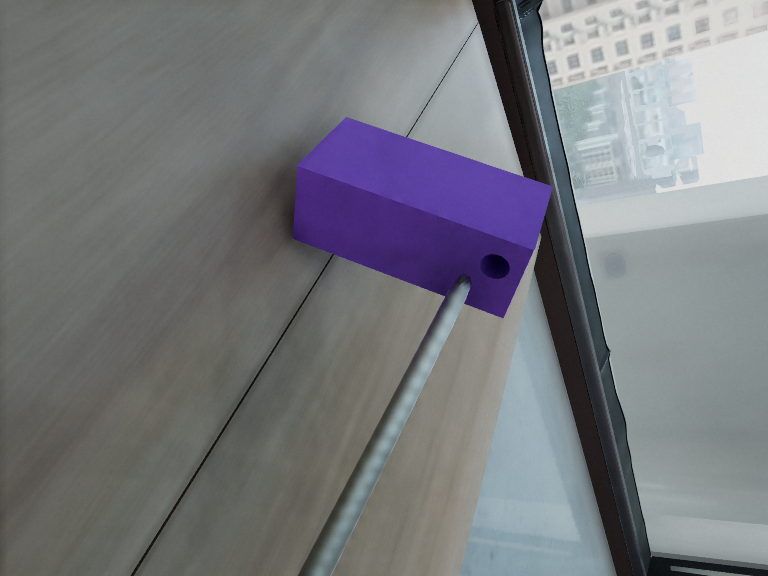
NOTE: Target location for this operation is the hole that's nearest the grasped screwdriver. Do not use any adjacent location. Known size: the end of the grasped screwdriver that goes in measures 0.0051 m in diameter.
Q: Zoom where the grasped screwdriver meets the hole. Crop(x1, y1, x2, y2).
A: crop(400, 220, 530, 350)
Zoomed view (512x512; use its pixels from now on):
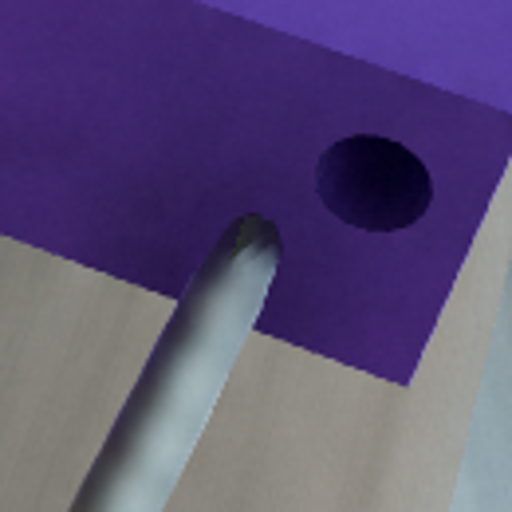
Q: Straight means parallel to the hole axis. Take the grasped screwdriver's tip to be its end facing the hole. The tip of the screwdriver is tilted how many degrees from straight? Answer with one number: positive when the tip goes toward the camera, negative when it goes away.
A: +2°
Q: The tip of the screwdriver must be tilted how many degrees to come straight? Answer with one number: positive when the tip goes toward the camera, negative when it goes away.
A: -2°
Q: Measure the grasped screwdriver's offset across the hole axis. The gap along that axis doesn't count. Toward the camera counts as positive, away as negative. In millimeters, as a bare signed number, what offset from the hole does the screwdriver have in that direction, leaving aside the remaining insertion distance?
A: -3.8
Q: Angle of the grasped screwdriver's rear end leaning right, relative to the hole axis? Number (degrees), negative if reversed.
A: -3
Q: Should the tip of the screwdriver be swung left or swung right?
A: It should be swung left.
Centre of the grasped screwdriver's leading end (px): (262, 221)
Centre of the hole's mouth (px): (372, 184)
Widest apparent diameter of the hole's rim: 120 px
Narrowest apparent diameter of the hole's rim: 93 px
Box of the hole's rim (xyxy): [314, 134, 431, 232]
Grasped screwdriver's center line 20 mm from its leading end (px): (166, 407)
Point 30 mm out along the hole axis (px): (267, 472)
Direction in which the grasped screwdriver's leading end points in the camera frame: [0.41, -0.61, 0.68]
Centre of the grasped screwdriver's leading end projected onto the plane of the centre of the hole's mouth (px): (274, 193)
